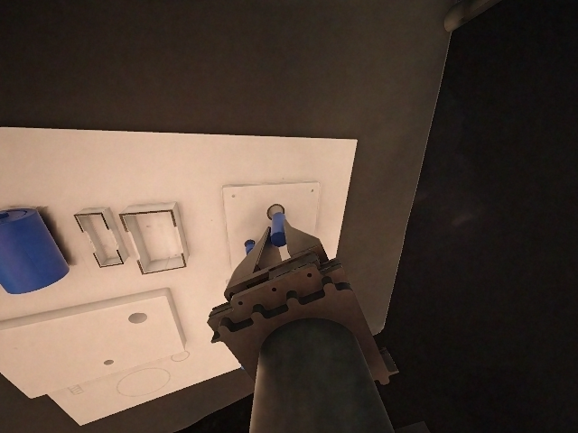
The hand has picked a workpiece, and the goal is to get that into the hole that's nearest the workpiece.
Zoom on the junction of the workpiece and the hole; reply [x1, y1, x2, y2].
[250, 160, 350, 260]
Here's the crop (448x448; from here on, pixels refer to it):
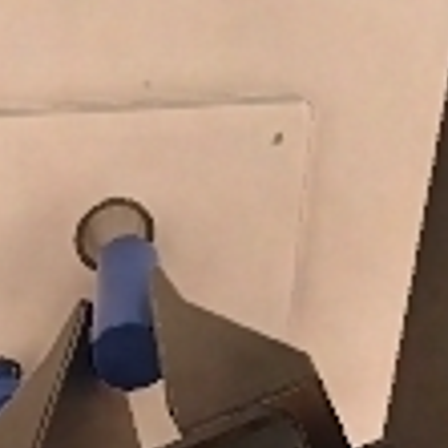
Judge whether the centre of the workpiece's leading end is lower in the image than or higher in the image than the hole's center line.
Lower
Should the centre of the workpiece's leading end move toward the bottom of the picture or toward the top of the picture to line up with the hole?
Up
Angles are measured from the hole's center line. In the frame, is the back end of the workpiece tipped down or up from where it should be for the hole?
up
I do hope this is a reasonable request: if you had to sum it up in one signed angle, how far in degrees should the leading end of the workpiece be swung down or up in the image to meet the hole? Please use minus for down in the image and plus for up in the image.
+4°
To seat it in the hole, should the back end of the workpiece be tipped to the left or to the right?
right
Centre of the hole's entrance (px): [115, 236]
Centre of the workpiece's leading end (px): [129, 263]
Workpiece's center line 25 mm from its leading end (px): [130, 305]
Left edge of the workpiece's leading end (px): [97, 265]
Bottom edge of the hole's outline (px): [116, 266]
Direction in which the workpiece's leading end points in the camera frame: [-0.06, -0.37, 0.93]
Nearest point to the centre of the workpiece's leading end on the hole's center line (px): [121, 245]
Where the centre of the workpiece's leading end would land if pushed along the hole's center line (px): [122, 254]
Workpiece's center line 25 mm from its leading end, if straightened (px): [160, 309]
